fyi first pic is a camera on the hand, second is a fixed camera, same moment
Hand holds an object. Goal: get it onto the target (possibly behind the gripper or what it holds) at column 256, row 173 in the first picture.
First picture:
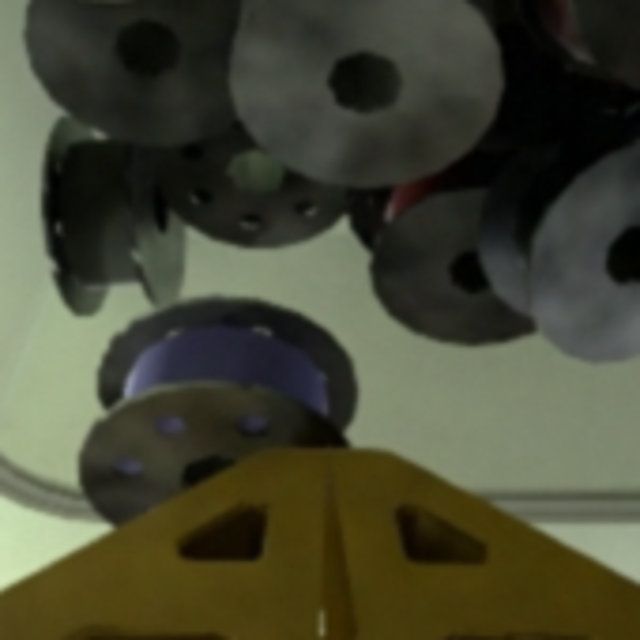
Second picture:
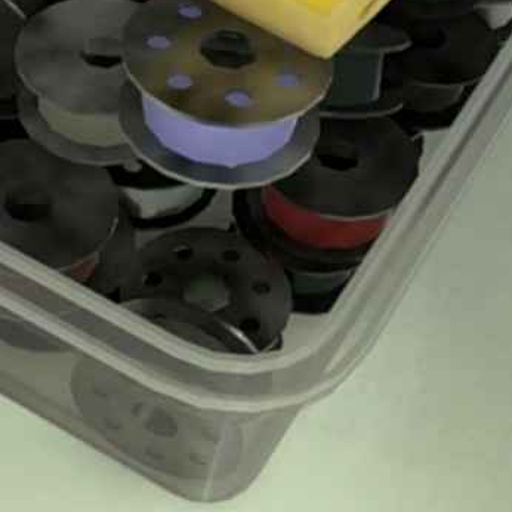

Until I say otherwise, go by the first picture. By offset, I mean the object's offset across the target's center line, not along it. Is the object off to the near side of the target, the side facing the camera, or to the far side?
near
